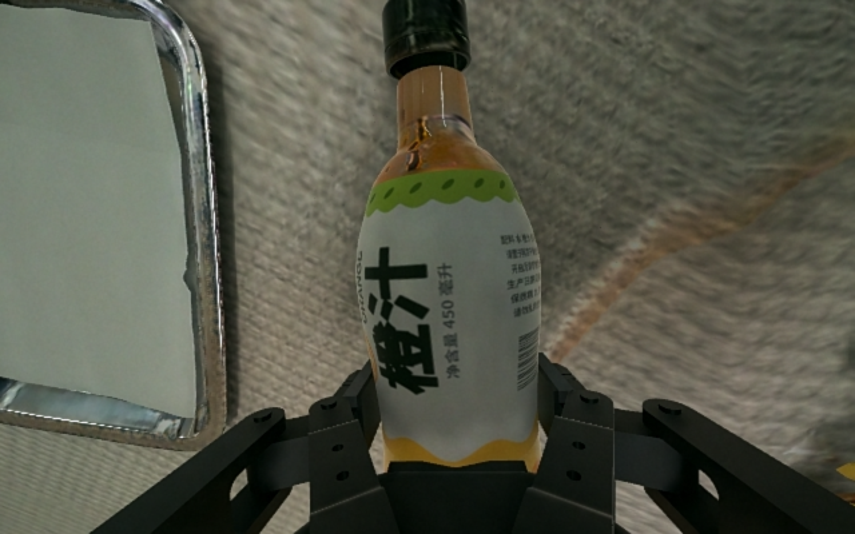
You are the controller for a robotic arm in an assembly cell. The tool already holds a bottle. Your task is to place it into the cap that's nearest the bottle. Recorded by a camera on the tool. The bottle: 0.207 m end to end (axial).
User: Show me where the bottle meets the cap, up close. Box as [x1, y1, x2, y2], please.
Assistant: [220, 0, 640, 420]
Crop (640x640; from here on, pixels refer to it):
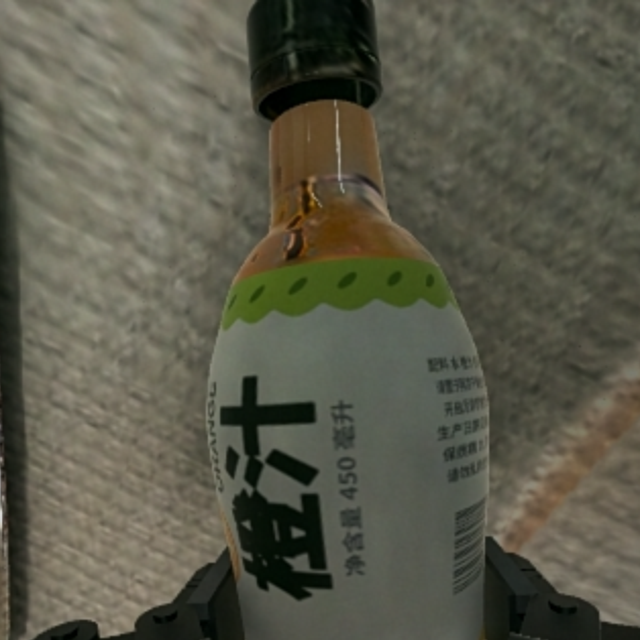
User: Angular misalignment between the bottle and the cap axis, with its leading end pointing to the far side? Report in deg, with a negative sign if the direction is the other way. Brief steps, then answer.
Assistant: If it were straight, the bottle would be seen about 74° from end-on
It's seen about 63° from end-on
Its back end leans 74 - 63 = 11° to the near side, so its leading end points to the far side
Final answer: 11
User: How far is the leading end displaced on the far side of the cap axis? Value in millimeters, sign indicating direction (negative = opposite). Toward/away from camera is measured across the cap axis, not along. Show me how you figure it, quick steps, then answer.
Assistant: Leading end at (321, 132), cap at (317, 104)
Gap along the axis ≈ 5.6 mm
Pushed straight in, it lands at (319, 106)
Its miss has a component of 2.8 px to the far side
Scale that way ≈ 1.52 px/mm
Offset = 2.8 / 1.52 = 1.8 mm
Final answer: 1.8
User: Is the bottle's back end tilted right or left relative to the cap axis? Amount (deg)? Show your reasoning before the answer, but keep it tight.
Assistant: Leading end at (321, 132)
50 mm back along its center line: (338, 333)
If it were straight, that would be at (339, 332)
The difference has a component of 1.4 px left
At about 3.76 px/mm, that's 1.4 / 3.76 = 0.4 mm
Its back end leans asin(0.4 / 50) = 0° that way
Final answer: 0°
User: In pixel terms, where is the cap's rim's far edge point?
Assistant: (319, 123)
